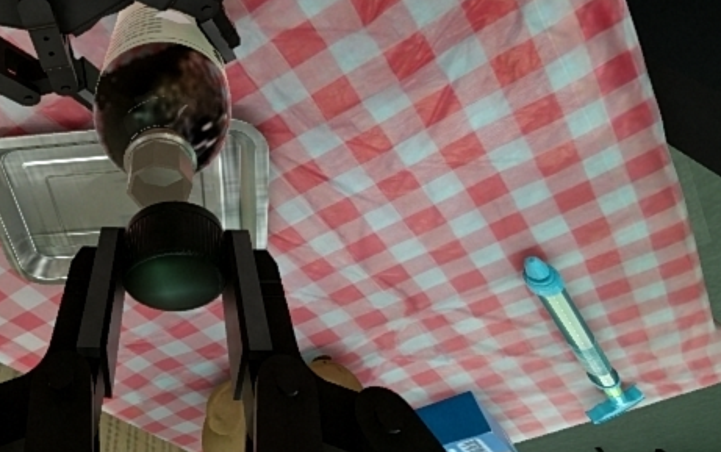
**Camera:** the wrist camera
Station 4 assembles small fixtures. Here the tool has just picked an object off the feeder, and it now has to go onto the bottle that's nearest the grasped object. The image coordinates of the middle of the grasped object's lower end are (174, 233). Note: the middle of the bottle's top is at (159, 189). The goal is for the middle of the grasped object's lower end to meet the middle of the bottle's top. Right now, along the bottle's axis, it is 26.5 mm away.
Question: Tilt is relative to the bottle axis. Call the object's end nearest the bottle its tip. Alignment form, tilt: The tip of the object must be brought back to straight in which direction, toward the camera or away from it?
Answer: The tip must be brought back 3° away from the camera.
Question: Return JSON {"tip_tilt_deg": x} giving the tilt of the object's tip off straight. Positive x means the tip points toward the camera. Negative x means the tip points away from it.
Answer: {"tip_tilt_deg": 3}
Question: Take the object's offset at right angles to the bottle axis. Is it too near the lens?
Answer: Yes
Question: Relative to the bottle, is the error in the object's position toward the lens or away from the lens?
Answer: Toward the lens
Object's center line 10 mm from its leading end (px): (174, 262)
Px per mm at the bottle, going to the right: 2.7
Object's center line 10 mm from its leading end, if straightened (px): (175, 260)
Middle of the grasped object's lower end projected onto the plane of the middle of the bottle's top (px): (174, 176)
